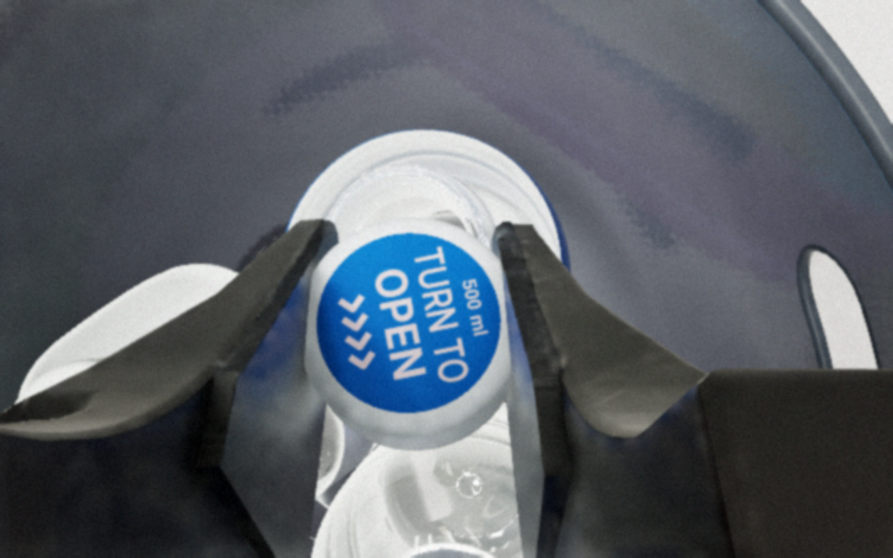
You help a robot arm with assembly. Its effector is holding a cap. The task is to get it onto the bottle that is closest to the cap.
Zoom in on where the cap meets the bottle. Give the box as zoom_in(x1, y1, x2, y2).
zoom_in(120, 28, 650, 558)
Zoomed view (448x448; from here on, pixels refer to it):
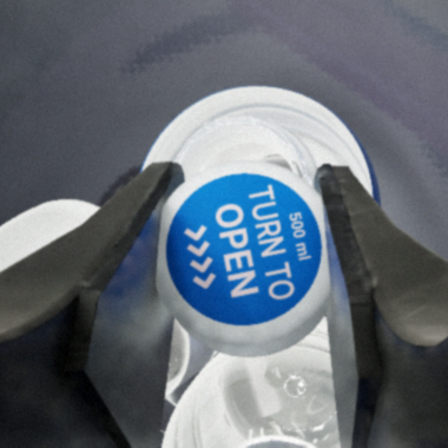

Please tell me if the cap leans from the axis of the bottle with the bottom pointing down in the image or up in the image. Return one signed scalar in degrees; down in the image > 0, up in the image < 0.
12

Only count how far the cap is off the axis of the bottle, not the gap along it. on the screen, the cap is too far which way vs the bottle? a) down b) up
a
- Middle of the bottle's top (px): [237, 182]
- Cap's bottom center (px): [249, 268]
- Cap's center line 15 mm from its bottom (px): [244, 249]
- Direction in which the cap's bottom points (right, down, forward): [0.03, 0.27, 0.96]

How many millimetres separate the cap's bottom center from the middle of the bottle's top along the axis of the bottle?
Can't tell exactly from nearly end-on: about 0 to 16 mm. A look from the side would help.
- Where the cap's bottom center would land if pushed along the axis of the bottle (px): [253, 268]
